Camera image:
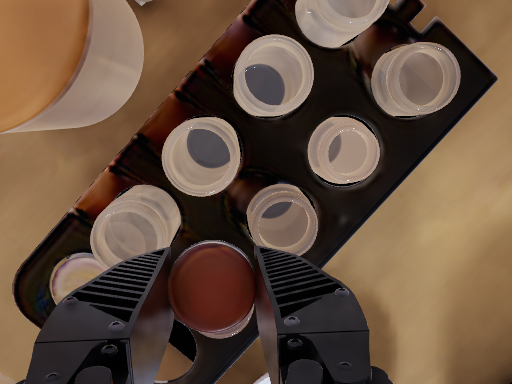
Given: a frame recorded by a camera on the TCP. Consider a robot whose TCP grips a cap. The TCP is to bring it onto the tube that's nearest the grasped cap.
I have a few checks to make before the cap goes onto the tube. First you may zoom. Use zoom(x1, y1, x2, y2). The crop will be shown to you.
zoom(110, 174, 320, 384)
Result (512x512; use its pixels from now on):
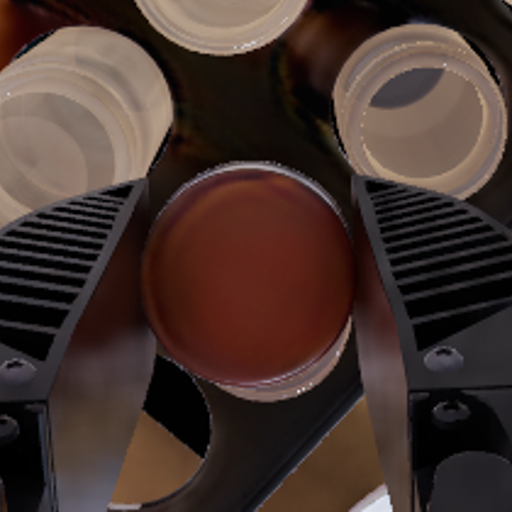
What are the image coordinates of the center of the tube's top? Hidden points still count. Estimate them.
[266, 326]
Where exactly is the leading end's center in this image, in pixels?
[251, 266]
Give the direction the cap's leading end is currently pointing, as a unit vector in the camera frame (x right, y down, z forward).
[-0.06, 0.06, 1.00]
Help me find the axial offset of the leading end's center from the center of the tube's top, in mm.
14 mm
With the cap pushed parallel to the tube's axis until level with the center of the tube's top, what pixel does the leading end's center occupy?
[254, 239]
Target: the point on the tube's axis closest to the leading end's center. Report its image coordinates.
[264, 358]
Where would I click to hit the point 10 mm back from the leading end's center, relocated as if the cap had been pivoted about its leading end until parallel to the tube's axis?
[248, 288]
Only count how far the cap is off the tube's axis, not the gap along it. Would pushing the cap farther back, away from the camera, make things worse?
No
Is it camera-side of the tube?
Yes.
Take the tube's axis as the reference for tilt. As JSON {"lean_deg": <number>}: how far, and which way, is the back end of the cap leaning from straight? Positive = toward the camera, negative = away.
{"lean_deg": 11}
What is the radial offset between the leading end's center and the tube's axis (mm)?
14 mm
